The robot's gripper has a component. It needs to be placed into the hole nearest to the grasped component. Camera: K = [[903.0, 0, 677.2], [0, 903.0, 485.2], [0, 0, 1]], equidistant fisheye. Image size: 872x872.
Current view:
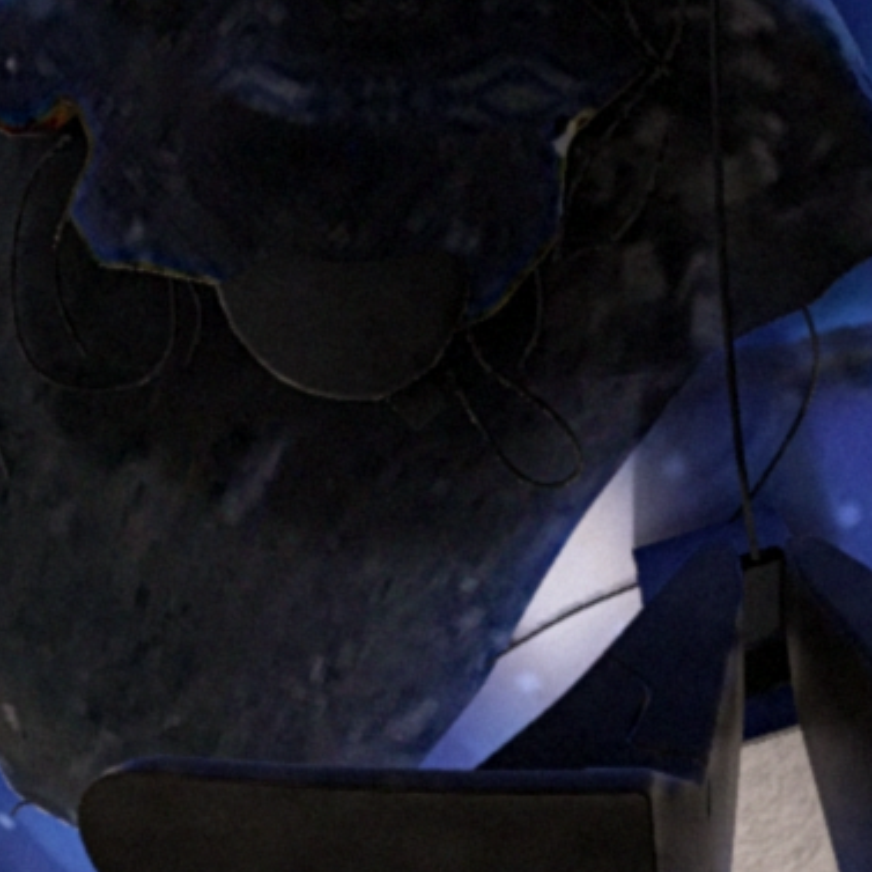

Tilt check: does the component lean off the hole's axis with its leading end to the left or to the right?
Left

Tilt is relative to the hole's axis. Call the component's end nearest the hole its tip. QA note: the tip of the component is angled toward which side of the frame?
Left

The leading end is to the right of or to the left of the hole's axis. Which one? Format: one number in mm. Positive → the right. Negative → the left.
0.2

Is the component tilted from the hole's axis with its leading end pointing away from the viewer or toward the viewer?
Away

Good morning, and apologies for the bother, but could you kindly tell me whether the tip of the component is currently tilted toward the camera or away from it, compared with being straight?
Away

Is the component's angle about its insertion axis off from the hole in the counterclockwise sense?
Yes.

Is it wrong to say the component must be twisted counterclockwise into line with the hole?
Yes

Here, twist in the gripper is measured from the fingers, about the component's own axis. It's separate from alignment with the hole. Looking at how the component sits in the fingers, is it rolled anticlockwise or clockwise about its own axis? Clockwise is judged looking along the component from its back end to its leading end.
Anticlockwise
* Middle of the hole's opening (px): (769, 664)
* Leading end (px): (762, 632)
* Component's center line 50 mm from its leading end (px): (761, 220)
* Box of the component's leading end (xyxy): [731, 618, 793, 647]
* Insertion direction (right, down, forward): [0.26, 0.89, 0.37]
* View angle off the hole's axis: 56 degrees
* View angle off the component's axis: 55 degrees
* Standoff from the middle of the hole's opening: 4.7 mm
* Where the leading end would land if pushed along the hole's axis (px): (770, 663)
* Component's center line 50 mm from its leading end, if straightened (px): (652, 232)
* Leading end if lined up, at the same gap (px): (761, 634)
